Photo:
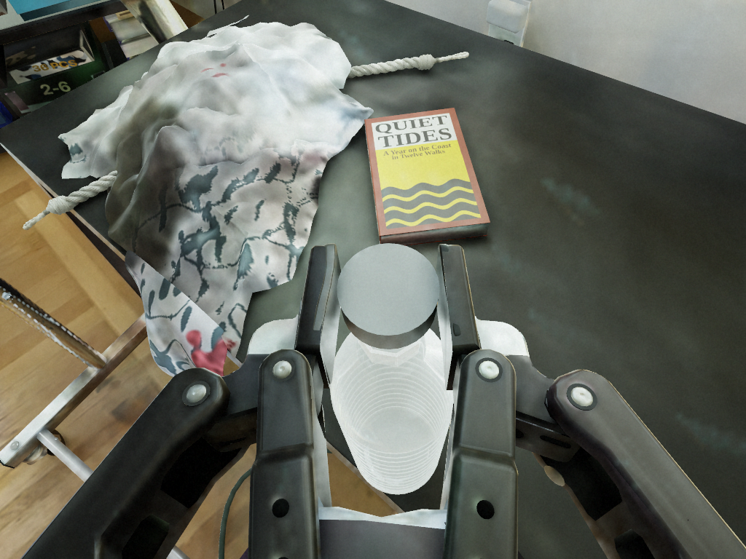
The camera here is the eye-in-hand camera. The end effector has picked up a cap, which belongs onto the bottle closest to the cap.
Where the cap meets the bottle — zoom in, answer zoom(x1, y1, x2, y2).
zoom(260, 170, 490, 400)
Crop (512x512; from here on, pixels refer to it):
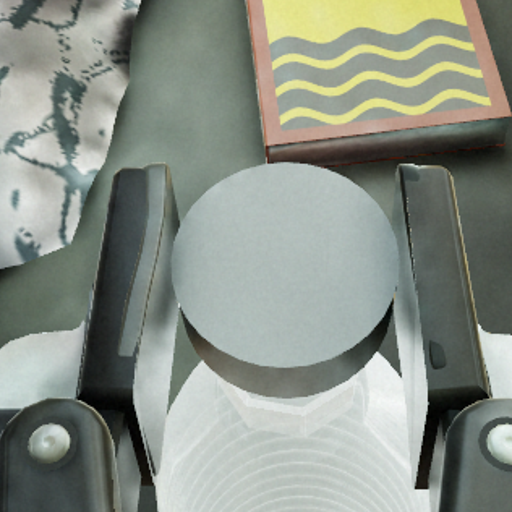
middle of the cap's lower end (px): [286, 297]
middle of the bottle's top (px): [288, 347]
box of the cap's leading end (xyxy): [181, 205, 392, 398]
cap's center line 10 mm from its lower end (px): [284, 266]
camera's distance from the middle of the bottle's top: 16.4 cm
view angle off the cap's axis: 24°
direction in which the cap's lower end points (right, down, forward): [0.05, 0.46, 0.89]
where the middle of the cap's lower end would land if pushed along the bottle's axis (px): [290, 378]
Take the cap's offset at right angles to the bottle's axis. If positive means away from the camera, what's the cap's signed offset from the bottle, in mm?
-5.6 mm
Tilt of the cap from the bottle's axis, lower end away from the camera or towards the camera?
away
